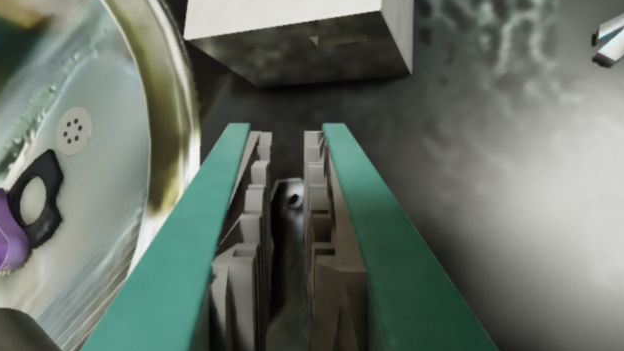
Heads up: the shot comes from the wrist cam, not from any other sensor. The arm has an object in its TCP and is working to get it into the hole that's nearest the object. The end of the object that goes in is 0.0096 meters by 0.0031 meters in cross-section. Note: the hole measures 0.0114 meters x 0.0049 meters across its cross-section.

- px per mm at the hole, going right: 4.8
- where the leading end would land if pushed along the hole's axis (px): (304, 32)
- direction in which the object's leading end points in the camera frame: [0.07, -1.00, -0.07]
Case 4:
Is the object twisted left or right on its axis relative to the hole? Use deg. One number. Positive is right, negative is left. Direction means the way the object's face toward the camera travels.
38
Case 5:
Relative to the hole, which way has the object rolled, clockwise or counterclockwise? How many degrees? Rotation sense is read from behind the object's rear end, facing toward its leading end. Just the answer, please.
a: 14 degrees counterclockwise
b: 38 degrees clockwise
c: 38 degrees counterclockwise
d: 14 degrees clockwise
b
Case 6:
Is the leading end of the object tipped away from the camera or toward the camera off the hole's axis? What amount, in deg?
toward, 14 degrees
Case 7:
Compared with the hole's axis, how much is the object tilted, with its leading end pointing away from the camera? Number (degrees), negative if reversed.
-14
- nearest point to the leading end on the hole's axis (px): (331, 182)
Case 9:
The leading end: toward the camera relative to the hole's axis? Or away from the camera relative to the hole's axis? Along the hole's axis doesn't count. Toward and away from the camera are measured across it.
toward
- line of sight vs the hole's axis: 65 degrees
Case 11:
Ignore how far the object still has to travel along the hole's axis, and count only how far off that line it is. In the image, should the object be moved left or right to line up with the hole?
Right
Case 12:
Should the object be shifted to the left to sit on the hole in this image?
No
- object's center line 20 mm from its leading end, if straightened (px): (286, 286)
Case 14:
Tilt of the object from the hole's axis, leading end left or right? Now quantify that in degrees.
right, 1 degree
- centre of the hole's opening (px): (339, 38)
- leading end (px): (294, 178)
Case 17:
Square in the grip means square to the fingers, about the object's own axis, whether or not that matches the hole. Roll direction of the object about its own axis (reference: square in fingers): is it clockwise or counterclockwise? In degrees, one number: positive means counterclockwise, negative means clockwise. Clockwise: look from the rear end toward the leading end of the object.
-12
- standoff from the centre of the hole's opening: 30.3 mm
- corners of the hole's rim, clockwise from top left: (309, 37), (362, 30), (369, 40), (317, 46)
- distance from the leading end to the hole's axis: 7.7 mm
